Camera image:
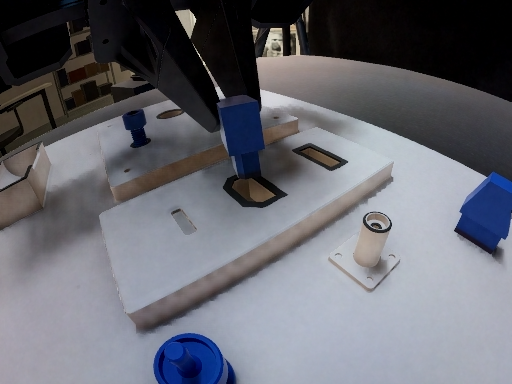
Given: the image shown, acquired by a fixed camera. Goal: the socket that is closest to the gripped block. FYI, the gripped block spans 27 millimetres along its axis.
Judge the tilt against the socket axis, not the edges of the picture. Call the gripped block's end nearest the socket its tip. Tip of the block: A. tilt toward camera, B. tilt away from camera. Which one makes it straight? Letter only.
B
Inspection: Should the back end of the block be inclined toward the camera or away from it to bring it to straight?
The back end should be inclined 7° toward the camera.
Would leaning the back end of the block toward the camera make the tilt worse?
No
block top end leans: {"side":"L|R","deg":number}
{"side":"L","deg":4}
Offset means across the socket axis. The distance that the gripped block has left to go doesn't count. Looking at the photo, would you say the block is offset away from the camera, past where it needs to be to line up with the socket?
Yes
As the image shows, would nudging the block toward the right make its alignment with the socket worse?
No
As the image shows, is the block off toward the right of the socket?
No
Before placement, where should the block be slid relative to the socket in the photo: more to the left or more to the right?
It should be slid more to the right.
